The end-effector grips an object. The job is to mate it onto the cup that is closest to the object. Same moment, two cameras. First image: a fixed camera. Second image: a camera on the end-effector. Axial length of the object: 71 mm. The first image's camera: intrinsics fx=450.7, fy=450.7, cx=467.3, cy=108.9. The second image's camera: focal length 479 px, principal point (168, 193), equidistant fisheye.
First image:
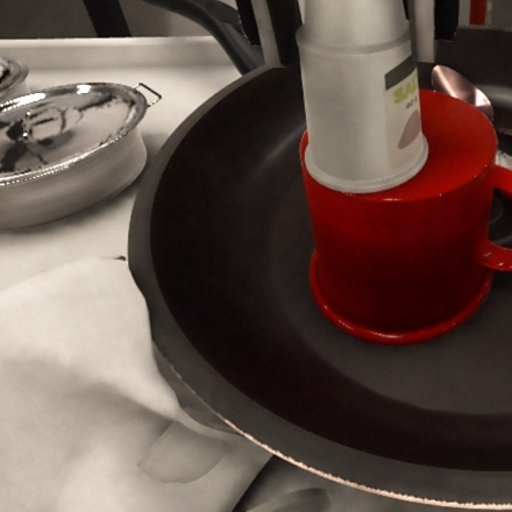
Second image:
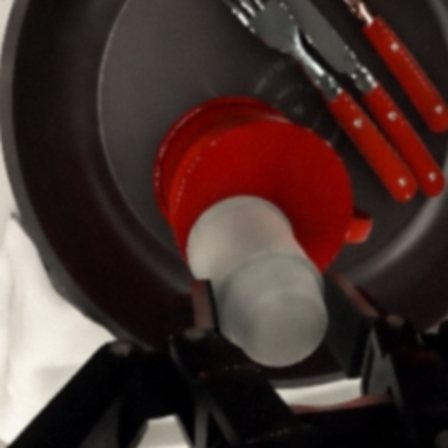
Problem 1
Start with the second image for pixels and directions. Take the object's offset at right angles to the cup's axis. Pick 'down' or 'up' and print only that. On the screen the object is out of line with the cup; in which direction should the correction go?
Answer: up

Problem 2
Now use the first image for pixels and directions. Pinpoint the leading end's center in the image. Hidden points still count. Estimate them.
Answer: (368, 152)

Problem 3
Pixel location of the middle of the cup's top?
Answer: (401, 134)

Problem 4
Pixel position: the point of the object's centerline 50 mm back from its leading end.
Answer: (357, 33)

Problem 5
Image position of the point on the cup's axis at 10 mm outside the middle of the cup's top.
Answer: (400, 113)

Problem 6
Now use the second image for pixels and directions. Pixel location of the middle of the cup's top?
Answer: (267, 215)

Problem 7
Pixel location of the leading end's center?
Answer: (240, 247)

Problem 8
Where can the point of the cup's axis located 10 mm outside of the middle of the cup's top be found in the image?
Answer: (274, 222)

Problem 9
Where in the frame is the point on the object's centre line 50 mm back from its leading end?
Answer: (270, 301)

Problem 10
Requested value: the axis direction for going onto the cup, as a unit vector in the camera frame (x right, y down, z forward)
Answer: [-0.06, -0.25, 0.97]

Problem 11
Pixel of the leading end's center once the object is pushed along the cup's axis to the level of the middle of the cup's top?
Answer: (240, 247)

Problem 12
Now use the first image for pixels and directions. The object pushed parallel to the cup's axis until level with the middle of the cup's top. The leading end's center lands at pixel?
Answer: (368, 153)
